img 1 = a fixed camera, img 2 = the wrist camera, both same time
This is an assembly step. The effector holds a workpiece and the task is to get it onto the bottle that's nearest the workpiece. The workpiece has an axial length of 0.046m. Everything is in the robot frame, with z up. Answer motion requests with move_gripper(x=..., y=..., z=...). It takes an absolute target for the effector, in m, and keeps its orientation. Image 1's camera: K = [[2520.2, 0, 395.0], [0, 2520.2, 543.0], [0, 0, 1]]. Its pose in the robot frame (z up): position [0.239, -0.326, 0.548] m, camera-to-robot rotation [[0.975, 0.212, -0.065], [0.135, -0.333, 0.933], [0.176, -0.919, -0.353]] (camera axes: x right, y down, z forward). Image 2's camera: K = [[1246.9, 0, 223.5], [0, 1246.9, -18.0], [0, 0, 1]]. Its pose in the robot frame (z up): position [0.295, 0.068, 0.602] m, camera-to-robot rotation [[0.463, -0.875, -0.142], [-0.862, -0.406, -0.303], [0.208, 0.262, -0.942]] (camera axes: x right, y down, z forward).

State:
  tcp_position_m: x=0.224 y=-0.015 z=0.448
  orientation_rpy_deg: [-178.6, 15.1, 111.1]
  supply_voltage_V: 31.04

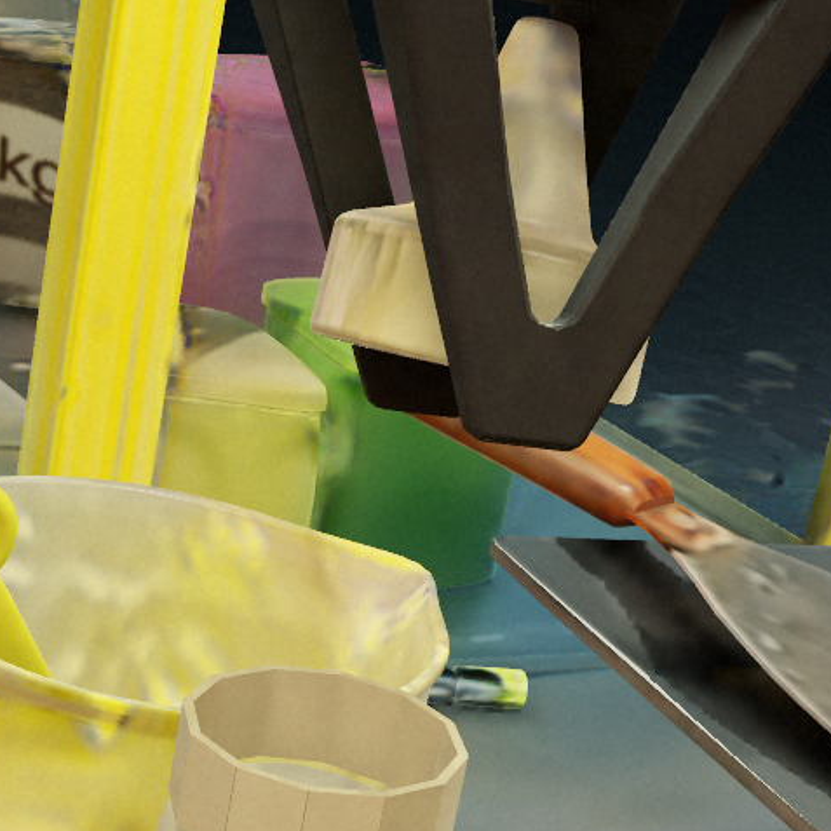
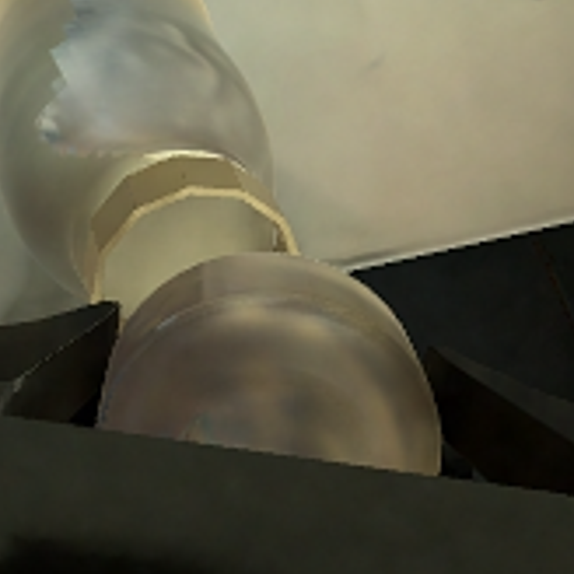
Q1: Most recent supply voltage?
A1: 31.04 V

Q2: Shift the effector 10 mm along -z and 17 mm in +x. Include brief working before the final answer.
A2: Now at x=0.224 y=-0.015 z=0.448
Move by x=0.017 y=0.000 z=-0.010
x: 0.224 + 0.017 = 0.241
y: -0.015 + 0.000 = -0.015
z: 0.448 - 0.010 = 0.438
Answer: move_gripper(x=0.241, y=-0.015, z=0.438)
